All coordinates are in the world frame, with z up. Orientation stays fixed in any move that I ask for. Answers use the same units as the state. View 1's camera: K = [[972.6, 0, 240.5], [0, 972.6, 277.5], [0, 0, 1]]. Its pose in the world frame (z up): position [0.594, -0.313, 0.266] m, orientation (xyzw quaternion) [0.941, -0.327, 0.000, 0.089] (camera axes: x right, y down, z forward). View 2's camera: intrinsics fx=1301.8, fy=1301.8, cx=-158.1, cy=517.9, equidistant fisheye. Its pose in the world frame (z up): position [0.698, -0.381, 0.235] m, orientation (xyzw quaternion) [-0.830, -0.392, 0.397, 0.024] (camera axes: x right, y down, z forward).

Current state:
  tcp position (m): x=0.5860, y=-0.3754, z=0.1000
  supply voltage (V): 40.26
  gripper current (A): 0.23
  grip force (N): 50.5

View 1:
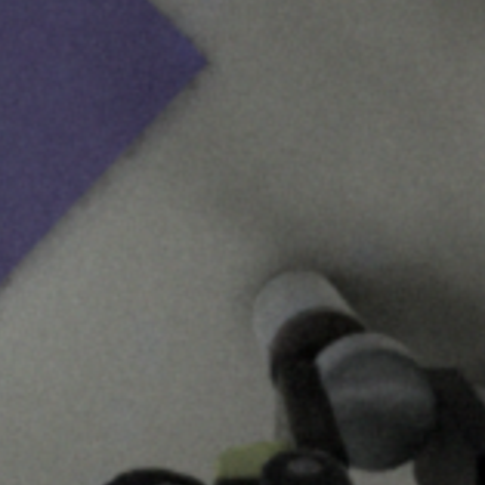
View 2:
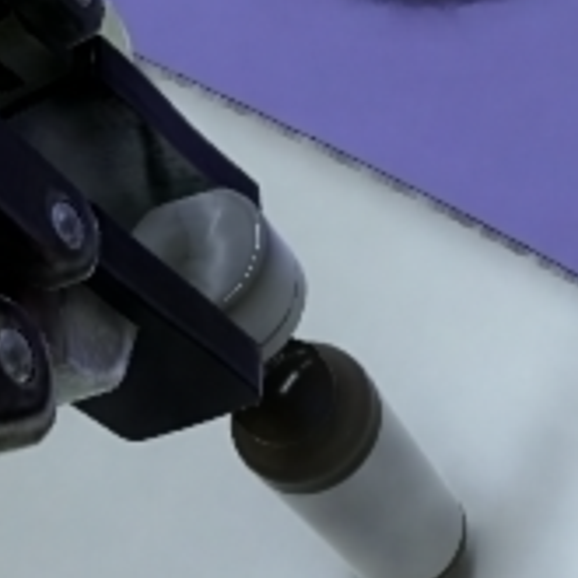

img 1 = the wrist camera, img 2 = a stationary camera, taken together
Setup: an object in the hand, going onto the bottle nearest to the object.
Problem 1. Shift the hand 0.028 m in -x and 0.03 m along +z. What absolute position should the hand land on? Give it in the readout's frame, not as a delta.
x=0.5580, y=-0.3754, z=0.1300
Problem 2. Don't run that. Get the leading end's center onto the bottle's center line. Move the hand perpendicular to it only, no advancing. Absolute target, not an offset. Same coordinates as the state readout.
x=0.5818, y=-0.3780, z=0.1000
